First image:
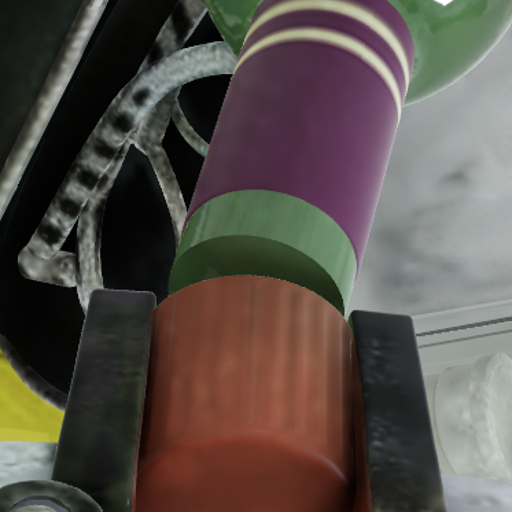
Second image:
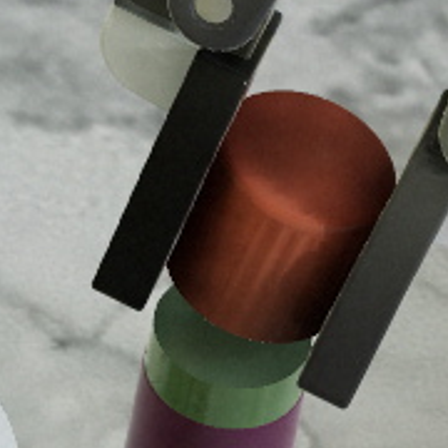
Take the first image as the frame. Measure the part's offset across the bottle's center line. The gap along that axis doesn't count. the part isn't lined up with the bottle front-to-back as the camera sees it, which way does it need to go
back, away from the camera
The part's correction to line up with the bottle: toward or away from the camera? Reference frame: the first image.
Away
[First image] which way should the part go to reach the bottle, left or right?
left
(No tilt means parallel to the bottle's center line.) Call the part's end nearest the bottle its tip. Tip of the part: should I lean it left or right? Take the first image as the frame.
Right.
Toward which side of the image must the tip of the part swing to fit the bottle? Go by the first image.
Right
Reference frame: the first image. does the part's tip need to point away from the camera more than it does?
no
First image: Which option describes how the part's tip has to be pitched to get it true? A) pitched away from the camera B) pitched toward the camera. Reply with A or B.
B
